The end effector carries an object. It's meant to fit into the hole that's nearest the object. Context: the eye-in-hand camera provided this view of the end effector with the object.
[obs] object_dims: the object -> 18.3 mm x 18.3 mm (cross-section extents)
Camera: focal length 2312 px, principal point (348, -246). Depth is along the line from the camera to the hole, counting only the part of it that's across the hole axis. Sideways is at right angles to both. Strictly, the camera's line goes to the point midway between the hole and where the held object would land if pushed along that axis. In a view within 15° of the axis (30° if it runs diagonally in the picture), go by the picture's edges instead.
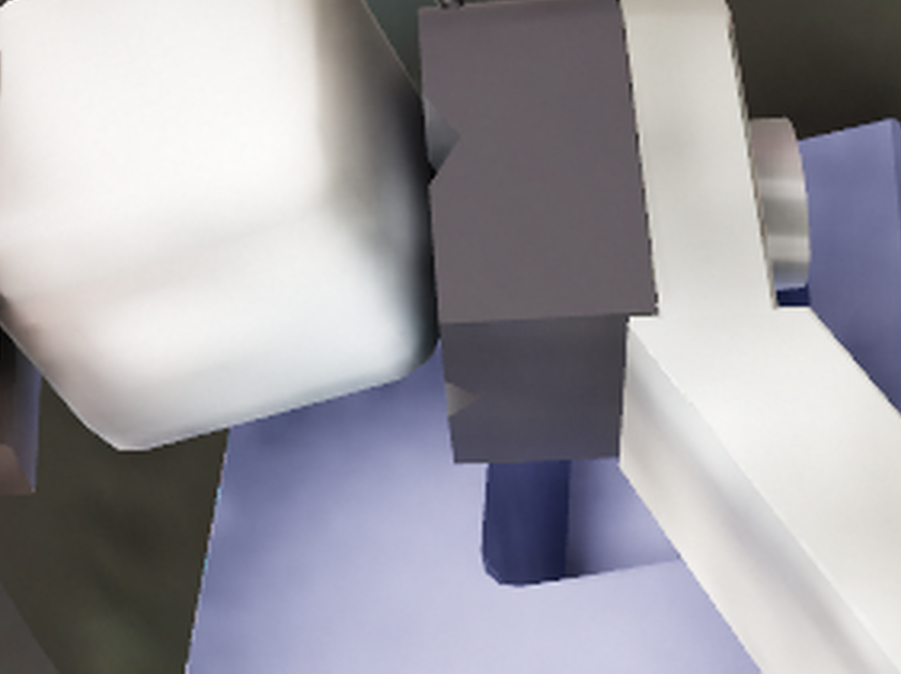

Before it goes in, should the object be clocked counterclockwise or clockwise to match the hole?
clockwise
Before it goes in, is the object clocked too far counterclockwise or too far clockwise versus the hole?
counterclockwise
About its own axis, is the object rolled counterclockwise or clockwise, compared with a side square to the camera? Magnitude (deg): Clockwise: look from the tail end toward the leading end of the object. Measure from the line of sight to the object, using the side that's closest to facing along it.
clockwise, 27°
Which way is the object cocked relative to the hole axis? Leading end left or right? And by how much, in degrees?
left, 2°
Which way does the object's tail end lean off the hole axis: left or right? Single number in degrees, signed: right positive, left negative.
2
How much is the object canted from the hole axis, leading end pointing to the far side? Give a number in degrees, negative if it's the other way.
5
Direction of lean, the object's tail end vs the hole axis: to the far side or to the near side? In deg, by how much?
near side, 5°
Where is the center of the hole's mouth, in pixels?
(647, 410)
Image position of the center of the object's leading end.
(285, 289)
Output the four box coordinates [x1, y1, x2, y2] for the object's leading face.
[119, 116, 457, 476]
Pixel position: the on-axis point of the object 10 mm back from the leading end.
(200, 170)
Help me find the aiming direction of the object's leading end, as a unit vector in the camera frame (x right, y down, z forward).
[0.39, 0.71, 0.58]
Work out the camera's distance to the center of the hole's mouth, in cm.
13.2 cm
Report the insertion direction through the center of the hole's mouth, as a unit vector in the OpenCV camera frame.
[0.45, 0.73, 0.52]
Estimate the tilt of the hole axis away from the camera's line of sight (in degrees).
42°
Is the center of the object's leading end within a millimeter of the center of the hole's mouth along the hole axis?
no
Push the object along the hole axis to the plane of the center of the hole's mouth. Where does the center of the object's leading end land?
(451, 509)
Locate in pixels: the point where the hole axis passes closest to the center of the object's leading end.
(496, 180)
